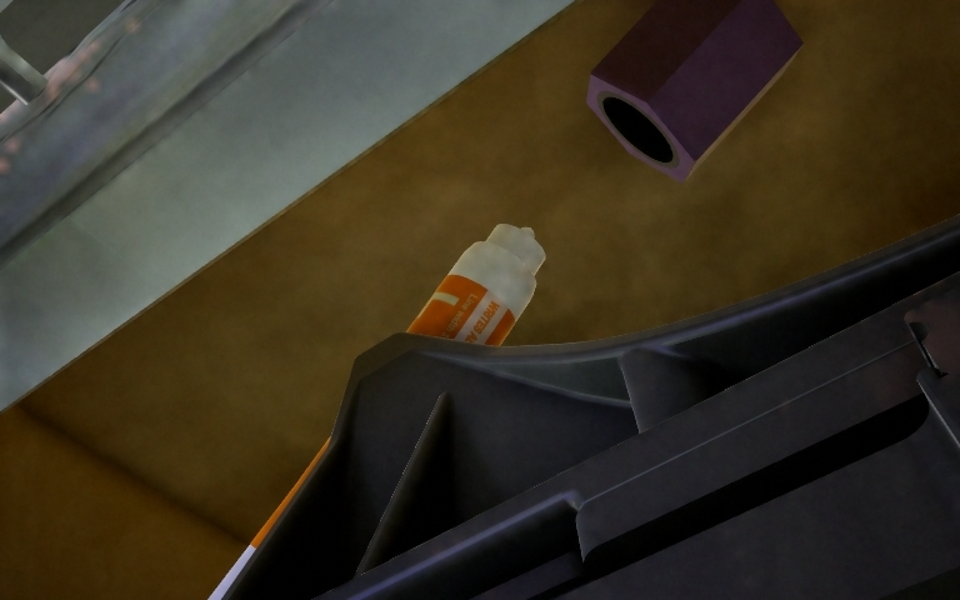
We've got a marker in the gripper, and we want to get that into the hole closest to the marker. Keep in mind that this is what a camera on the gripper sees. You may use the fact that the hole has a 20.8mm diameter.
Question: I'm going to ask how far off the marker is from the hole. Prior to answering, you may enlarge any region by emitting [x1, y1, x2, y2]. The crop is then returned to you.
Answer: [370, 0, 860, 490]
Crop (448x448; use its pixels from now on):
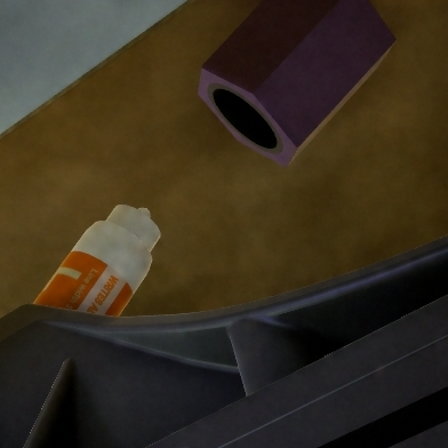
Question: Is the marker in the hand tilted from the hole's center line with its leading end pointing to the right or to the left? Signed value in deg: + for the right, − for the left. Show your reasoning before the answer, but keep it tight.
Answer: Leading end at (146, 209)
20 mm back along its center line: (100, 276)
If it were straight, that would be at (88, 272)
The difference has a component of 11.1 px to the right
At about 4.39 px/mm, that's 11.1 / 4.39 = 2.5 mm
Its back end leans asin(2.5 / 20) = 7° that way, so its leading end points to the left
Answer: -7
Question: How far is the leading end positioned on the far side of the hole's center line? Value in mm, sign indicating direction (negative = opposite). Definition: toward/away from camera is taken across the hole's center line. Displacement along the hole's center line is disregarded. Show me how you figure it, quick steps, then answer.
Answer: Leading end at (146, 209), hole at (244, 119)
Gap along the axis ≈ 35.1 mm
Pushed straight in, it lands at (247, 100)
Its miss has a component of 15.0 px nearer to the camera
Scale that way ≈ 1.38 px/mm
Offset = 15.0 / 1.38 = 10.9 mm
Answer: -10.9
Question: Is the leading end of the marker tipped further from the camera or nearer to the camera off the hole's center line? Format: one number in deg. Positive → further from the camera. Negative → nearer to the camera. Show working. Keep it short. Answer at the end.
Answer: If it were straight, the marker would be seen about 81° from end-on
It's seen about 65° from end-on
Its back end leans 81 - 65 = 16° nearer to the camera, so its leading end points further from the camera
Answer: 16
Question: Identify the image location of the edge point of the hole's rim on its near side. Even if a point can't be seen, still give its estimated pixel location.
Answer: (254, 108)
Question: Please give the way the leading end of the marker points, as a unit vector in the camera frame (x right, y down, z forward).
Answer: [0.54, -0.77, 0.33]
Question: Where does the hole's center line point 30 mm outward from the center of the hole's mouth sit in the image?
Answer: (163, 207)
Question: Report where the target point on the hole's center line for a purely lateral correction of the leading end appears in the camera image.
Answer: (149, 222)
